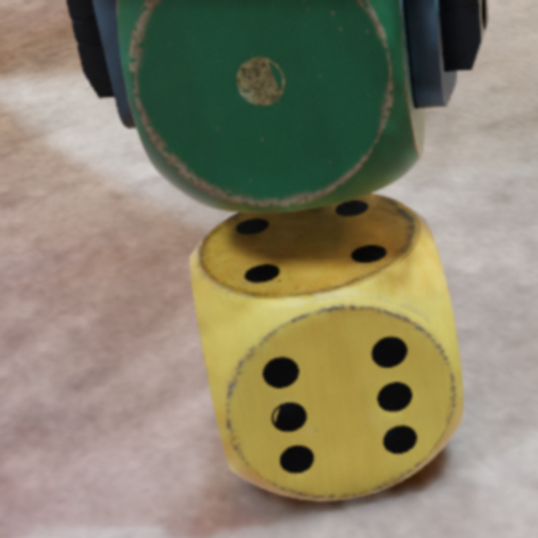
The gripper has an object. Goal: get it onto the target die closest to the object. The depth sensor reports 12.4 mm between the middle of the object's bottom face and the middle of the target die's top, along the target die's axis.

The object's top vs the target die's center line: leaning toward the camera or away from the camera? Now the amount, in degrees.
Away, 5°
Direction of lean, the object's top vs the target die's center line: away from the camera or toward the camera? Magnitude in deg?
Away, 5°
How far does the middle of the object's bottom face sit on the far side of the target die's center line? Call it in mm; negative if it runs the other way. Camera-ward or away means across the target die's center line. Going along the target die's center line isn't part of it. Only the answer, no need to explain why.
6
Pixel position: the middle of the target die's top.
(308, 239)
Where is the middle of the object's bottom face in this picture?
(301, 171)
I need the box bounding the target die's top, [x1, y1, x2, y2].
[191, 187, 426, 301]
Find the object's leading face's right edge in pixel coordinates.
(421, 152)
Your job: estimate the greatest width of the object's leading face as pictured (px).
244 px
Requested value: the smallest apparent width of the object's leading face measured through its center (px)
78 px
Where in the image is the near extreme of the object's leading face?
(308, 213)
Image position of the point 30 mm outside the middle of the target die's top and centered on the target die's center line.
(286, 97)
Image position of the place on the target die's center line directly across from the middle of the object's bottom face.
(299, 183)
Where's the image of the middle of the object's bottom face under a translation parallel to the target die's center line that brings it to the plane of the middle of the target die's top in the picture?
(309, 226)
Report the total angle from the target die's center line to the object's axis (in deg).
5°
